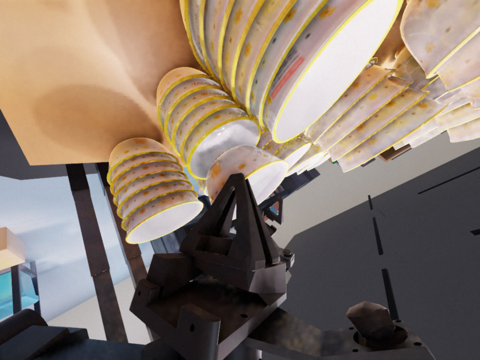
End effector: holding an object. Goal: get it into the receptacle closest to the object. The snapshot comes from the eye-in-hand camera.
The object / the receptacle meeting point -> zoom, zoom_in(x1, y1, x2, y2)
zoom_in(160, 110, 290, 240)
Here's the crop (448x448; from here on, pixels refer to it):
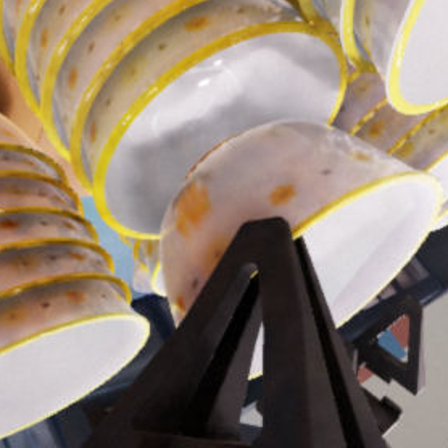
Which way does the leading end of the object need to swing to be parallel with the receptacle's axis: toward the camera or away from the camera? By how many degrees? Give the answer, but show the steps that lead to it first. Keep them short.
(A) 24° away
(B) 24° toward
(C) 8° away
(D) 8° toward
If it were straight, the object would be seen about 64° from end-on
It's seen about 56° from end-on
Its back end leans 64 - 56 = 8° toward the camera, so its leading end points away from the camera
Final answer: D
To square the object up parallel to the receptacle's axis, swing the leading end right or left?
right
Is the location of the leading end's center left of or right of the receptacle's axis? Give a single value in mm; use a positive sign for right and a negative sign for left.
-7.5
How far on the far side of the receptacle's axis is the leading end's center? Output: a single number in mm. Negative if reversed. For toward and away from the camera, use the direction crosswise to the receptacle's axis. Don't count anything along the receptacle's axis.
15.2
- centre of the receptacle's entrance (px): [232, 149]
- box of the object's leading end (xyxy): [174, 126, 291, 232]
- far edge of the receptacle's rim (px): [261, 193]
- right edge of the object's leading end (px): [289, 141]
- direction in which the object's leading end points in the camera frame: [-0.56, -0.71, 0.43]
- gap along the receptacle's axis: 6.4 mm
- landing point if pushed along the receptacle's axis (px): [228, 172]
